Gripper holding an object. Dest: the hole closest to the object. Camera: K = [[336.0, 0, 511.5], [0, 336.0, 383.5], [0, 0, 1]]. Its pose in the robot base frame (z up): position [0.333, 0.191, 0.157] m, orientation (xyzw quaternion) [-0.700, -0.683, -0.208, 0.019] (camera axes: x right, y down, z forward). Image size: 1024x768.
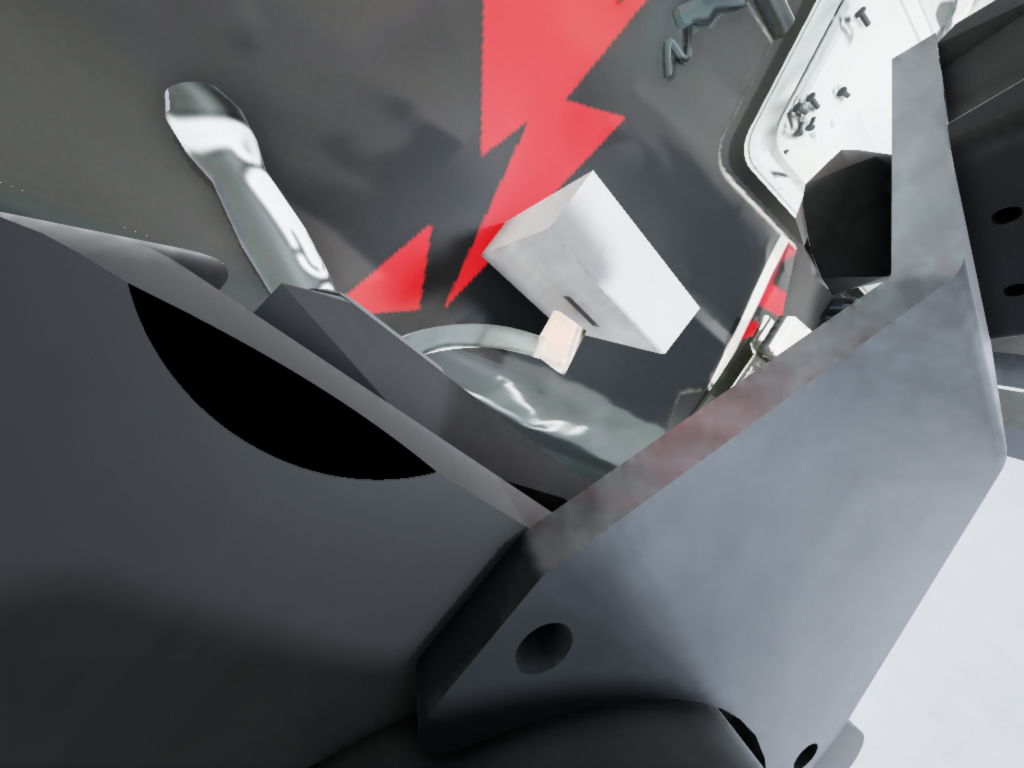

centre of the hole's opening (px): [581, 311]
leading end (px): [574, 320]
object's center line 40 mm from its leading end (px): [509, 404]
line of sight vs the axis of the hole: 74°
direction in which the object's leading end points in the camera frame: [0.61, -0.79, -0.01]
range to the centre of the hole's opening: 13.0 cm
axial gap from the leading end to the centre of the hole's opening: 3.7 mm
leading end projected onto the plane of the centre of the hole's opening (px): [580, 312]
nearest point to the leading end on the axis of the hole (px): [575, 319]

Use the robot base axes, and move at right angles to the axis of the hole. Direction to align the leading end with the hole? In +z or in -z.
+z

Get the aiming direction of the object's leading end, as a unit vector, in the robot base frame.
[-0.78, 0.63, 0.00]

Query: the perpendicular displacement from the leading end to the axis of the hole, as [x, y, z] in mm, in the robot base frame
[-0.5, -0.6, 2.1]

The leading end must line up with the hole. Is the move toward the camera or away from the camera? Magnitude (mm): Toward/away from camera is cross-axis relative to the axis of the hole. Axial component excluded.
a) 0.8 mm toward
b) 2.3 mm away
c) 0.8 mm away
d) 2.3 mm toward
d

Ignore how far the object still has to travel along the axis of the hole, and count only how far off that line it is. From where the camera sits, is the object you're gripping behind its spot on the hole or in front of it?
Behind
